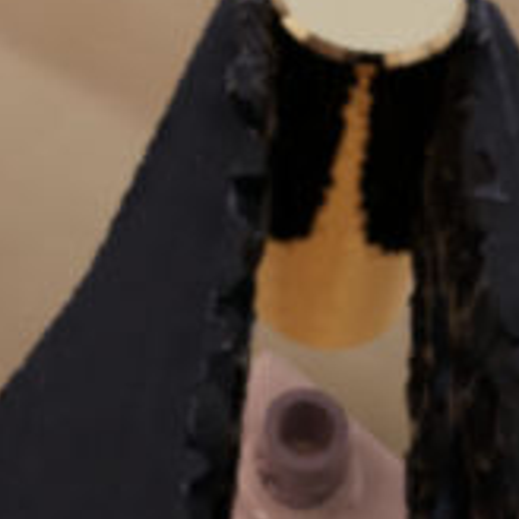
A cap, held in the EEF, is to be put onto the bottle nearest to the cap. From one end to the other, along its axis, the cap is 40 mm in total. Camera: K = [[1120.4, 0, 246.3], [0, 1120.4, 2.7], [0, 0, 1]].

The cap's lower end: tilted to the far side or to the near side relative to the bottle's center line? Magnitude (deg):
far side, 3.6°
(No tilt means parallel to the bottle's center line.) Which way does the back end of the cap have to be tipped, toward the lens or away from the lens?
Away from the lens
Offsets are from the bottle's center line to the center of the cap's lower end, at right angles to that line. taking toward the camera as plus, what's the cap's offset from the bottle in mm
-0.8 mm
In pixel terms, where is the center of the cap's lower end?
[326, 273]
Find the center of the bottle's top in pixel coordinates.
[306, 428]
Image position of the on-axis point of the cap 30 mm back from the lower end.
[356, 72]
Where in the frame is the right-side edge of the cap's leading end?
[408, 287]
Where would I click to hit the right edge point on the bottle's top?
[350, 436]
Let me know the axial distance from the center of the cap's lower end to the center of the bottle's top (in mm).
29.1 mm
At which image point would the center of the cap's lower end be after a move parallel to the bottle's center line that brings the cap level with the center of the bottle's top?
[305, 421]
